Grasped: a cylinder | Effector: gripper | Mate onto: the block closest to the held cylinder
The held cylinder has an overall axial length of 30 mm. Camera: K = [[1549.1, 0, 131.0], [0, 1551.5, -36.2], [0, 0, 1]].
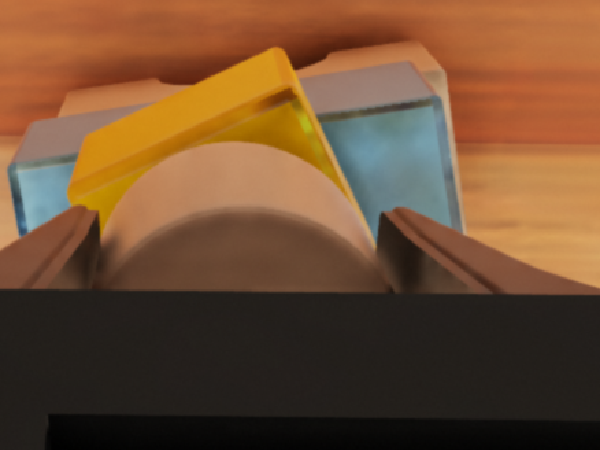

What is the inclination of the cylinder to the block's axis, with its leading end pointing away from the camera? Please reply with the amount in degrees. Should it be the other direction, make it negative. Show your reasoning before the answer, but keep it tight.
Leading end at (233, 276)
10 mm back along its center line: (236, 304)
If it were straight, that would be at (235, 308)
The difference has a component of 3.7 px nearer to the camera
At about 9.84 px/mm, that's 3.7 / 9.84 = 0.4 mm
Its tail end leans asin(0.4 / 10) = 2° that way, so its leading end points further from the camera
Answer: 2
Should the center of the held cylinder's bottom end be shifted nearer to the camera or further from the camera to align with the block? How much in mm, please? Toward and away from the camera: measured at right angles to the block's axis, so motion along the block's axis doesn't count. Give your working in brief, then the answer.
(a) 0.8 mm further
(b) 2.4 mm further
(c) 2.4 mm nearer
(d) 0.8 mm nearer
Leading end at (233, 276), block at (231, 249)
Gap along the axis ≈ 17.7 mm
Pushed straight on, it lands at (230, 229)
Its miss has a component of 19.7 px nearer to the camera
Scale that way ≈ 8.38 px/mm
Offset = 19.7 / 8.38 = 2.4 mm
Answer: b
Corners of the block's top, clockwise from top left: (61, 191), (293, 83), (401, 306), (170, 410)
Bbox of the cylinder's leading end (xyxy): [96, 140, 371, 411]
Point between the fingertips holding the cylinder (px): (226, 241)
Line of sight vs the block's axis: 17°
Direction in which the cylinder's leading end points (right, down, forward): [0.04, -0.07, 1.00]
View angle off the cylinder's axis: 16°
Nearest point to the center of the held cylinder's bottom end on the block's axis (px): (234, 298)
